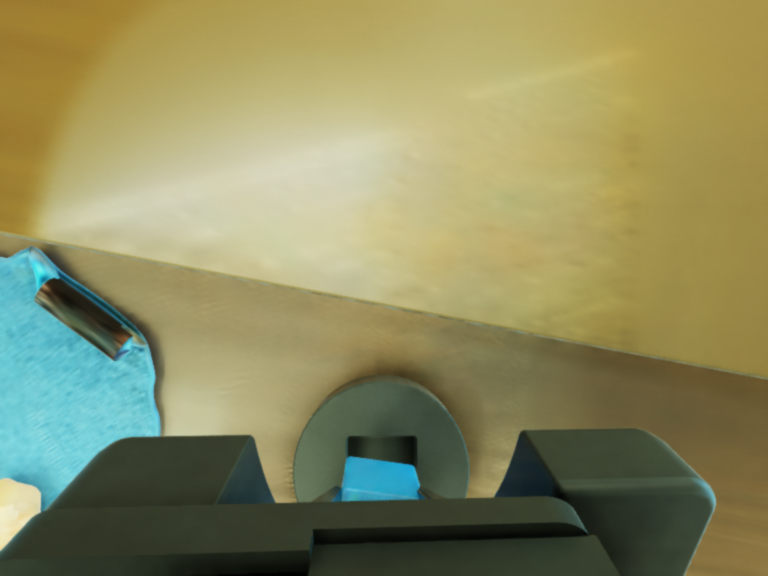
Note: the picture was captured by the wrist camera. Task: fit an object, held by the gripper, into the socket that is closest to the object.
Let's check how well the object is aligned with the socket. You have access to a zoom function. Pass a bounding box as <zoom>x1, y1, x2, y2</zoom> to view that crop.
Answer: <zoom>280, 400, 440, 560</zoom>
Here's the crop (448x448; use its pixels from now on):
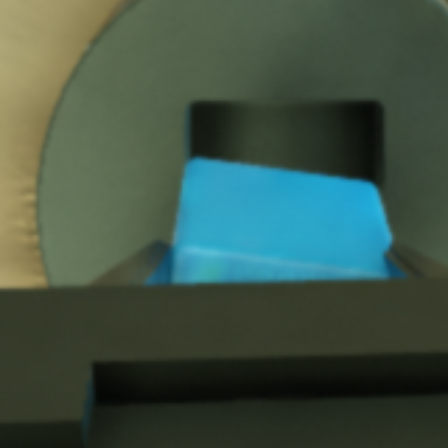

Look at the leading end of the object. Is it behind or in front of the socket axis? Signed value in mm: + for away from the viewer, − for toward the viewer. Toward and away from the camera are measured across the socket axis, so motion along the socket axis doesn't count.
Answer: 1.6

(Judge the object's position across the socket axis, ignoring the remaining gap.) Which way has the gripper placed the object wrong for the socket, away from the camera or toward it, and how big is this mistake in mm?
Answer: Away from the camera, 1.6 mm.

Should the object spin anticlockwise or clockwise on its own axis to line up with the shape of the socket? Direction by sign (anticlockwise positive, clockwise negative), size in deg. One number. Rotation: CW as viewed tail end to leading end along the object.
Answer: 9

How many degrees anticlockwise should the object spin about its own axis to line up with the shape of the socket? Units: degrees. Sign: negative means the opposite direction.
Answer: 9

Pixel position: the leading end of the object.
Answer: [269, 261]

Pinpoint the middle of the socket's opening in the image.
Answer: [284, 199]

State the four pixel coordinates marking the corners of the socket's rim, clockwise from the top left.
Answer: [184, 101], [384, 99], [385, 298], [182, 300]

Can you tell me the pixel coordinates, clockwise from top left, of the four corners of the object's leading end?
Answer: [187, 153], [378, 180], [351, 370], [157, 344]

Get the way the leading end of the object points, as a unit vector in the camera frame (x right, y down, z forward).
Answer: [-0.04, 0.07, 1.00]

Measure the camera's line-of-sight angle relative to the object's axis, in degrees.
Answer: 26

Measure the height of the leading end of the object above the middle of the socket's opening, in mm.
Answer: 17.6

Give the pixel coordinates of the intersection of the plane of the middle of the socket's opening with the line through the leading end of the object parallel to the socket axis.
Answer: [269, 209]

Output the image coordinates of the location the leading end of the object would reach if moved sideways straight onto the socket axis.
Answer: [286, 250]
